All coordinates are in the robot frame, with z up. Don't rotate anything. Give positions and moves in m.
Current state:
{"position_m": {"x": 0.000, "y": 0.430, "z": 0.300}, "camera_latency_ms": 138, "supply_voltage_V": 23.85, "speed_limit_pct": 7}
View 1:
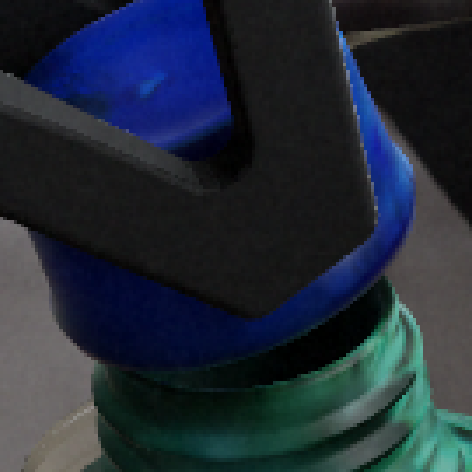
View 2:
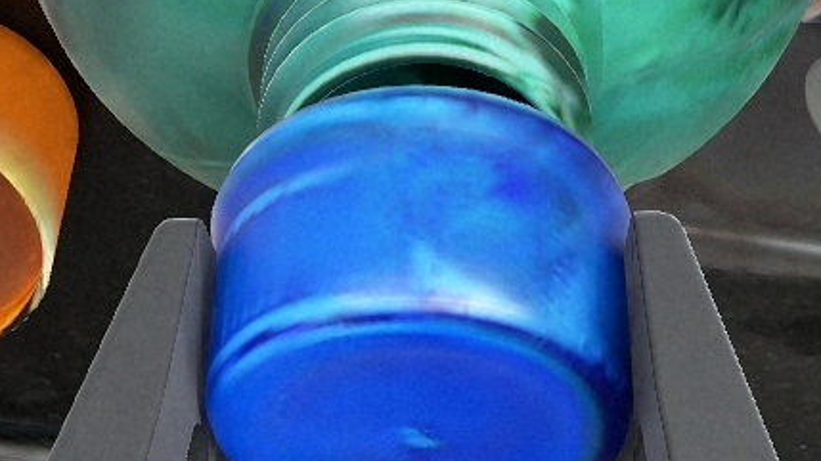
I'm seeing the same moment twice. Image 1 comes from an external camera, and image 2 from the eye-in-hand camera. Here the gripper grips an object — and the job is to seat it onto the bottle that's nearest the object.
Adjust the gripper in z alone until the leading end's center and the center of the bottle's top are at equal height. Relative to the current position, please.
{"x": 0.000, "y": 0.000, "z": -0.006}
